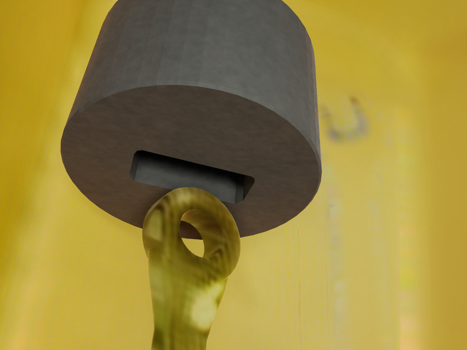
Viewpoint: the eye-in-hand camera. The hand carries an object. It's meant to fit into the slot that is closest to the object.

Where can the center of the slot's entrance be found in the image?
[191, 178]

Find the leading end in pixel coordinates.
[198, 195]

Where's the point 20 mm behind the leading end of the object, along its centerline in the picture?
[188, 273]

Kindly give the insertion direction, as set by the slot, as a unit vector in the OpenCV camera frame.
[0.06, -0.80, 0.59]

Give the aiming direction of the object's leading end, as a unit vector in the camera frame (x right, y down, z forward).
[0.06, -0.81, 0.58]

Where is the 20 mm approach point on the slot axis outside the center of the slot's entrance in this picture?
[180, 257]

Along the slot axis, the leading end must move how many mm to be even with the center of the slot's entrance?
1.2 mm

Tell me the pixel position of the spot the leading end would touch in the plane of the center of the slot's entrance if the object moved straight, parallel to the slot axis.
[198, 191]

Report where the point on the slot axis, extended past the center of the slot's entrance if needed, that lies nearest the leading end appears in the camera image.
[191, 182]

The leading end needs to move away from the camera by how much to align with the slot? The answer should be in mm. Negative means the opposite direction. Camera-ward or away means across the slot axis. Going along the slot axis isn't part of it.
-4.8

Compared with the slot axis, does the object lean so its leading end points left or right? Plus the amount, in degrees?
0 degrees

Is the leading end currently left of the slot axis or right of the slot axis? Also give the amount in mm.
2.0 mm right

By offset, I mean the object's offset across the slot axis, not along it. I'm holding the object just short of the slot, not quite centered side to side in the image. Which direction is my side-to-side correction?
Leftward.

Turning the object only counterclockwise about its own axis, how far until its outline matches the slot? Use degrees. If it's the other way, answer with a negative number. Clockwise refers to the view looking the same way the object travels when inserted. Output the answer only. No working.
20

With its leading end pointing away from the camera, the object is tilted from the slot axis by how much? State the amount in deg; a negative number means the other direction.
-1
